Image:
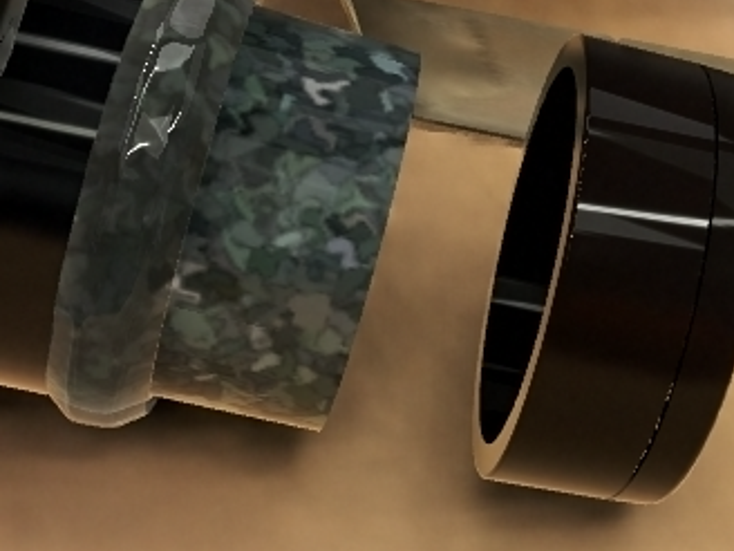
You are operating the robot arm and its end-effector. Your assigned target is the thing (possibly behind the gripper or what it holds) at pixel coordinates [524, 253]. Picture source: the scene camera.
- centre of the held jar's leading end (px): (368, 239)
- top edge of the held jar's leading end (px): (417, 52)
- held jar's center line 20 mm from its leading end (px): (174, 191)
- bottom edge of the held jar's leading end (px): (318, 429)
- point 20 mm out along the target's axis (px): (342, 215)
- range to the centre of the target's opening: 16.8 cm
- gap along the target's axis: 16.9 mm
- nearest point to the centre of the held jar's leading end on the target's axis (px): (371, 221)
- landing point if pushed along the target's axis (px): (523, 271)
